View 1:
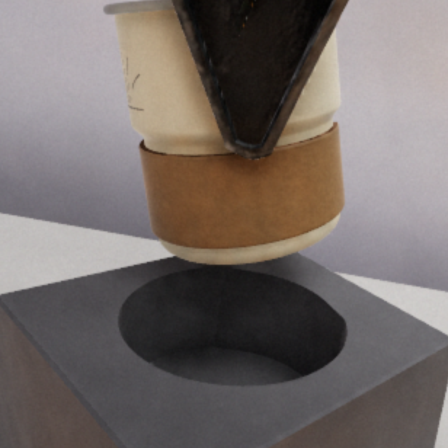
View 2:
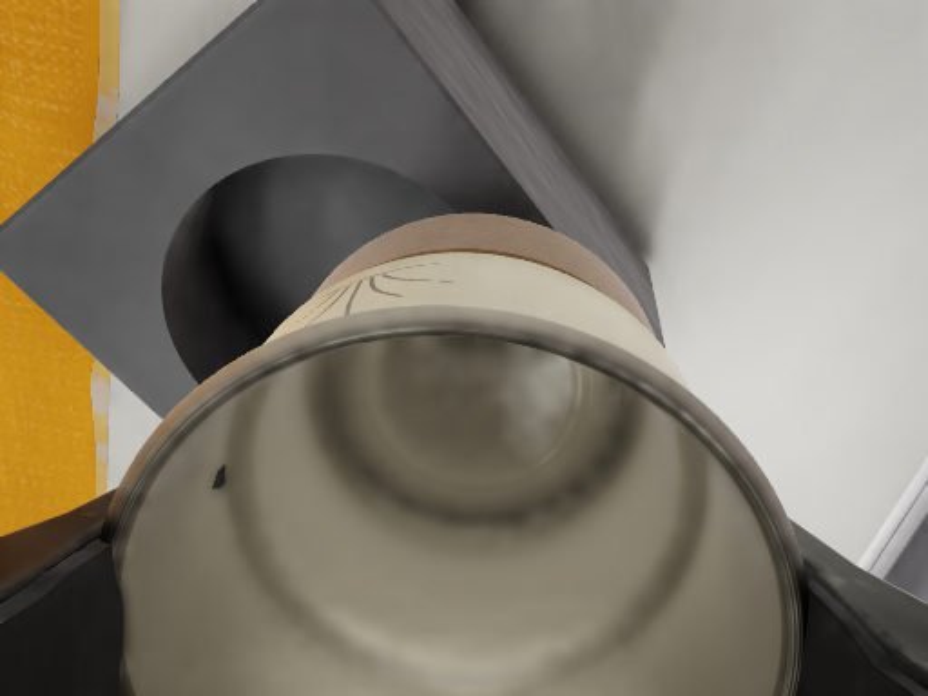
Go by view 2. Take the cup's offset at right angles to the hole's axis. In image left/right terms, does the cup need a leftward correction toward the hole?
Yes
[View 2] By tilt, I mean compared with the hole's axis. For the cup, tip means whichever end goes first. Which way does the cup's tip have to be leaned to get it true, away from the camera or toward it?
Toward
